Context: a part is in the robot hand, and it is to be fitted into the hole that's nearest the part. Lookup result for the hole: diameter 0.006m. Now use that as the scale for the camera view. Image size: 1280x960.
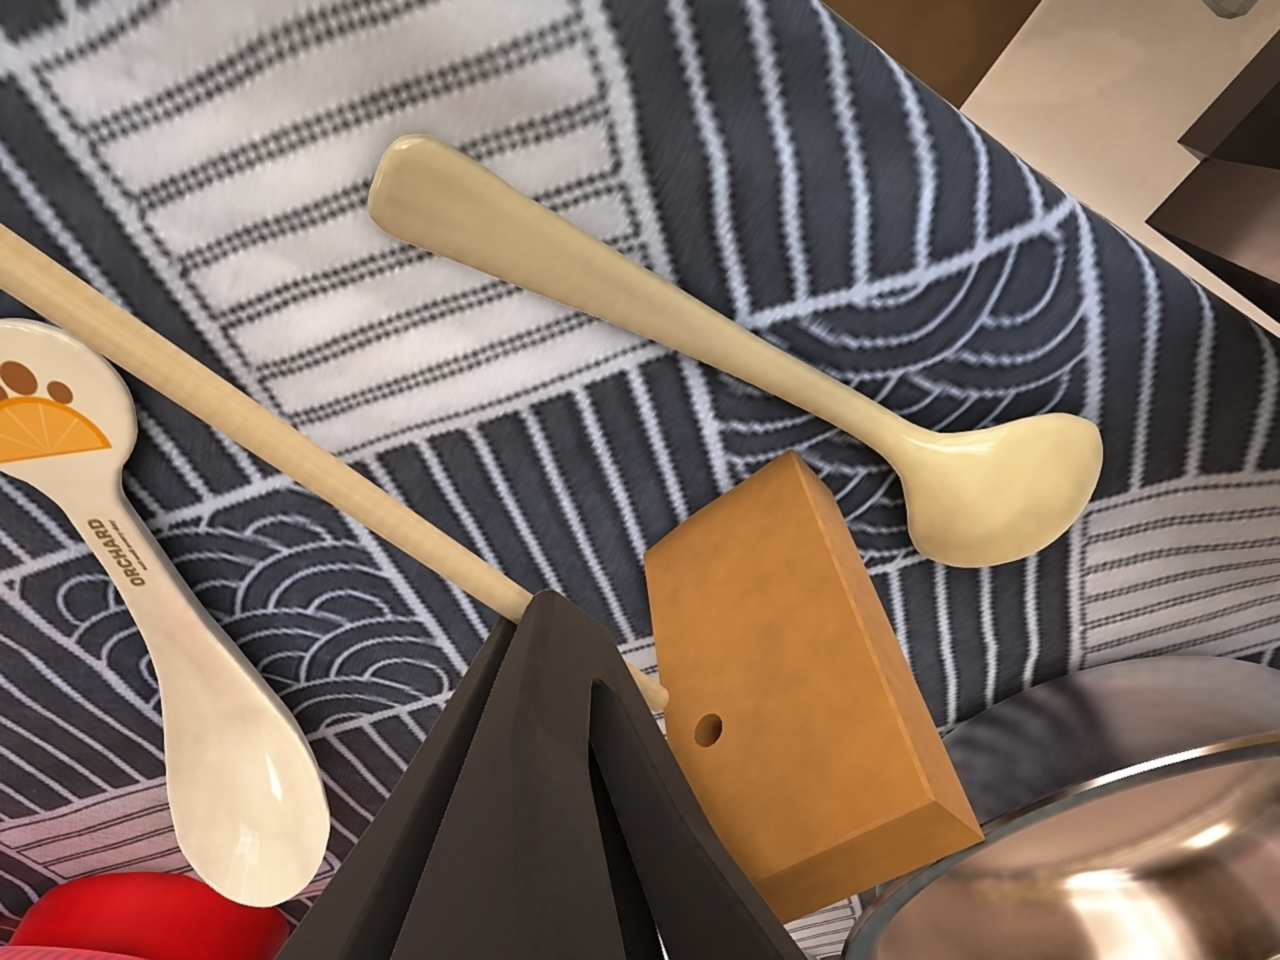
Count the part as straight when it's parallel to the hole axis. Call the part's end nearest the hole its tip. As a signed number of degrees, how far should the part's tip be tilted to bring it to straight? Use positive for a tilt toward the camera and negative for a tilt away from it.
+5°

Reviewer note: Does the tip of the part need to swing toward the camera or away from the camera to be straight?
The tip needs to swing 5° toward the camera.

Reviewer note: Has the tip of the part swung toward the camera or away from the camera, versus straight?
The tip has swung 5° away from the camera.

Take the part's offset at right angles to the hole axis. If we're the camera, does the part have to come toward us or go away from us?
toward us
